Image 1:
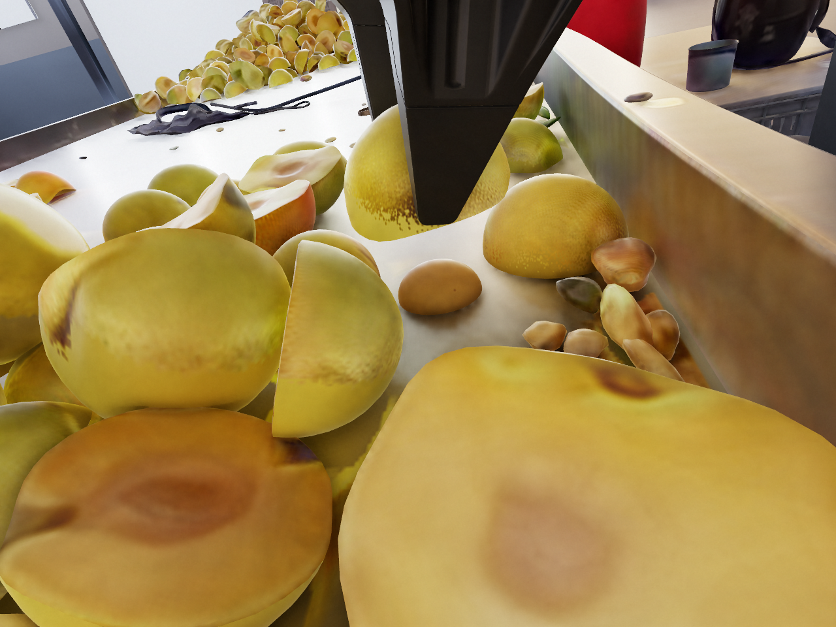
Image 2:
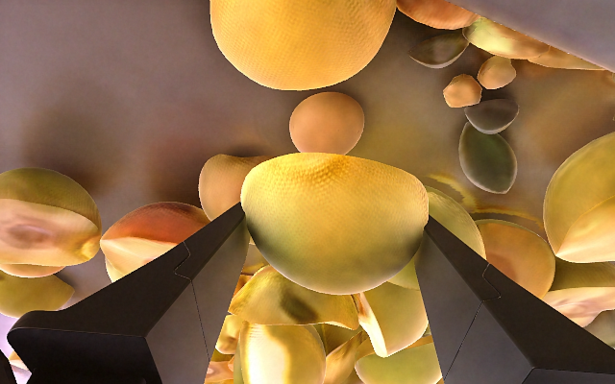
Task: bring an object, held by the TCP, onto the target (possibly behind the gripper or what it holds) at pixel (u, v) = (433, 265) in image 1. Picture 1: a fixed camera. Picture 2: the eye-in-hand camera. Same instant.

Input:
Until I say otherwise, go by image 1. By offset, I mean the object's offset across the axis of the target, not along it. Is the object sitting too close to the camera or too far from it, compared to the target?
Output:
Too close
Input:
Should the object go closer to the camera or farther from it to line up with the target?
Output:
Farther
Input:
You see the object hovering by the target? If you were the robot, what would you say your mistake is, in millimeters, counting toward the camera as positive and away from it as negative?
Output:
+2.7 mm
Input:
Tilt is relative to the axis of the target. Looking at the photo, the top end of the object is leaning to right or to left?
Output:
left
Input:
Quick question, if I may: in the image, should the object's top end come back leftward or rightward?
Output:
It should come back 4° rightward.
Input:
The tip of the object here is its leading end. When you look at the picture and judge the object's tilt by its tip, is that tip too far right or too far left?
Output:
The tip is too far right.
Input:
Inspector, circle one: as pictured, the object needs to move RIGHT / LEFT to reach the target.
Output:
Left
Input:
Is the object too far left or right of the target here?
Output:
right
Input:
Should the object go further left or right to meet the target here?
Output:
left
